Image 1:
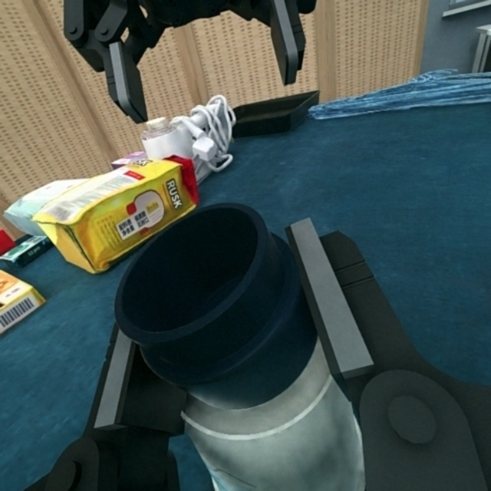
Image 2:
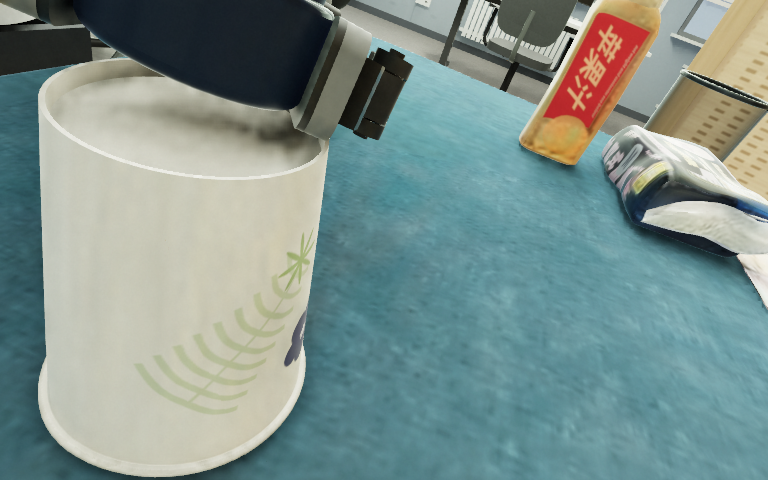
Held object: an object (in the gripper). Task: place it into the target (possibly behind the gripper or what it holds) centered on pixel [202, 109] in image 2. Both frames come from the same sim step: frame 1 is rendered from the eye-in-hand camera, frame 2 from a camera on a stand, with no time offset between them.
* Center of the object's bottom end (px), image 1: (246, 327)
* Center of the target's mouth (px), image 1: (247, 338)
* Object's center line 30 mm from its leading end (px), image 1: (189, 261)
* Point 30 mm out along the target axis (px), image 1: (221, 264)
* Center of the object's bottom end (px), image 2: (198, 63)
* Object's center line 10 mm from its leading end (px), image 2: (213, 12)
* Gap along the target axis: 8 mm
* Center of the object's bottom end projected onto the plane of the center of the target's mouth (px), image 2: (196, 102)
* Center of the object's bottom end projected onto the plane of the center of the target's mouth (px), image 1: (252, 345)
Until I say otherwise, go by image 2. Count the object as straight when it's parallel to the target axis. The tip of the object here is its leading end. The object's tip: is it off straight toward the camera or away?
Toward, by 6°.
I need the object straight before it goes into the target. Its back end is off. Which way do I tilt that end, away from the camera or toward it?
Toward the camera.
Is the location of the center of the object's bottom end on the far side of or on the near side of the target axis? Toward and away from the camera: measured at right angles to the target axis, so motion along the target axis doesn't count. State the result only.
Far side
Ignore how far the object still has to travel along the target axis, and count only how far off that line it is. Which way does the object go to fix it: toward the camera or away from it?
Toward the camera, 3 mm.
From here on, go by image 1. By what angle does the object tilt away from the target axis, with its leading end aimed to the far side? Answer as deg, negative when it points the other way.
+4
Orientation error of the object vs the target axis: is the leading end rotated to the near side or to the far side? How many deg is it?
Far side, 4 degrees
